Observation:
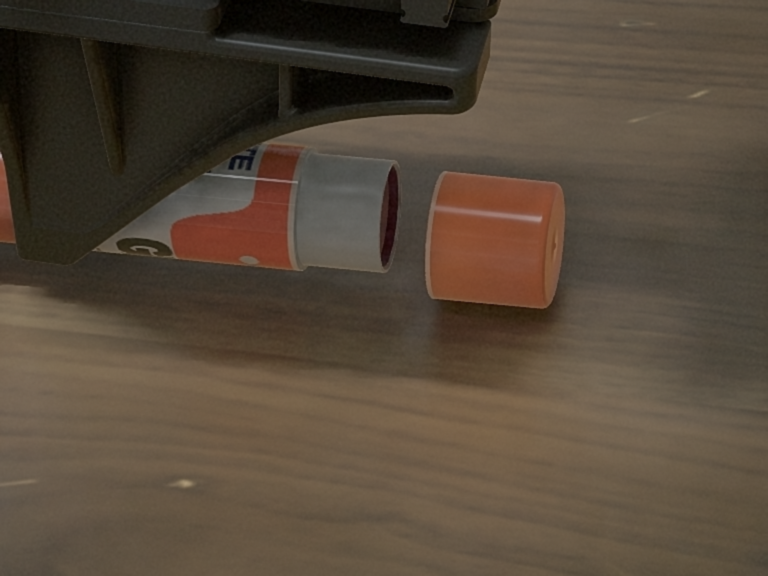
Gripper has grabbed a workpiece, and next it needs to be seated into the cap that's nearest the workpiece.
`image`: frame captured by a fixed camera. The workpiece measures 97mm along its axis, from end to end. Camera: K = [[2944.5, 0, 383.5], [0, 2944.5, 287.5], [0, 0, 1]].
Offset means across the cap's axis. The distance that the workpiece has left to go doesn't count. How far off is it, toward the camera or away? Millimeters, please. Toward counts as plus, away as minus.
+4 mm

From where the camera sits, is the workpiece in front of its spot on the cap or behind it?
in front

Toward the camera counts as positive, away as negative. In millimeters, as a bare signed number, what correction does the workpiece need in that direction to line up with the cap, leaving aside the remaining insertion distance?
-4

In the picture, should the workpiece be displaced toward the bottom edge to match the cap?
Yes

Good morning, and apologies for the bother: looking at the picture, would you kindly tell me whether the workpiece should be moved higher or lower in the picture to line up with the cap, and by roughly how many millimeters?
Lower, by 3 mm

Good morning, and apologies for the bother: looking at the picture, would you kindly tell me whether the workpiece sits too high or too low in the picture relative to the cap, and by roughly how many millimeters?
Too high, by 3 mm
